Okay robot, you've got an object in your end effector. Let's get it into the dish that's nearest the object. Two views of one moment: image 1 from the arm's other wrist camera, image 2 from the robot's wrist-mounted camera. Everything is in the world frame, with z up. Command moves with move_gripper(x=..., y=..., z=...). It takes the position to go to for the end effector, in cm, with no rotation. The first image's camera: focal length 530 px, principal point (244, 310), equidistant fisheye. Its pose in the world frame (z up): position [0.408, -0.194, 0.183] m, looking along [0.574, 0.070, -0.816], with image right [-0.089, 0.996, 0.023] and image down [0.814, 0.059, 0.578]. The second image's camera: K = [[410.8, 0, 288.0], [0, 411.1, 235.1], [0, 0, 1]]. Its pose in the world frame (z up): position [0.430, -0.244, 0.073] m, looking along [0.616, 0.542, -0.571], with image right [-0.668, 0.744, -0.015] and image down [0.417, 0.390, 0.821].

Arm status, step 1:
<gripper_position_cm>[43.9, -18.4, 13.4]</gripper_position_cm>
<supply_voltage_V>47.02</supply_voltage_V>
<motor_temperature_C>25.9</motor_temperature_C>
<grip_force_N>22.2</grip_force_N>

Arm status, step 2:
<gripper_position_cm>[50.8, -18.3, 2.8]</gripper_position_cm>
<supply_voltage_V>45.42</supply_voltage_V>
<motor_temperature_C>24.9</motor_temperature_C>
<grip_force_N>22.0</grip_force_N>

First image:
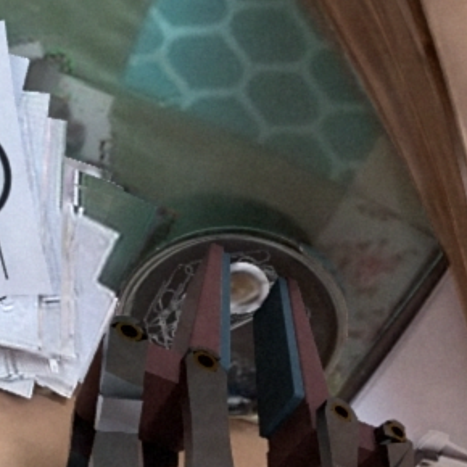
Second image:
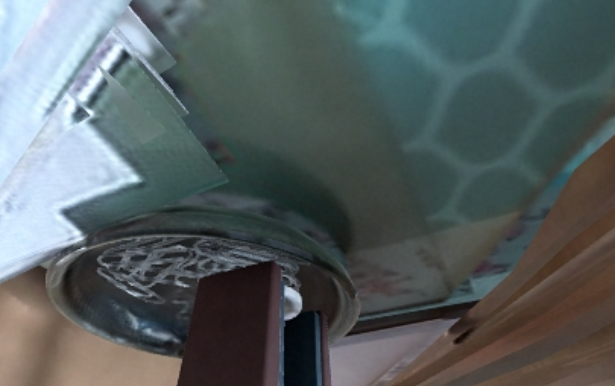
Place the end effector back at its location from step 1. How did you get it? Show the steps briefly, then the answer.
Now at [50.8, -18.3, 2.8]
Move by [-6.9, -0.1, 10.6]
x: 50.8 - 6.9 = 43.9
y: -18.3 - 0.1 = -18.4
z: 2.8 + 10.6 = 13.4
Answer: move_gripper(x=43.9, y=-18.4, z=13.4)
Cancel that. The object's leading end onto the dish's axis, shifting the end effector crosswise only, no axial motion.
move_gripper(x=53.3, y=-18.4, z=2.8)
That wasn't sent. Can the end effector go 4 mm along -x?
move_gripper(x=50.4, y=-18.3, z=2.8)
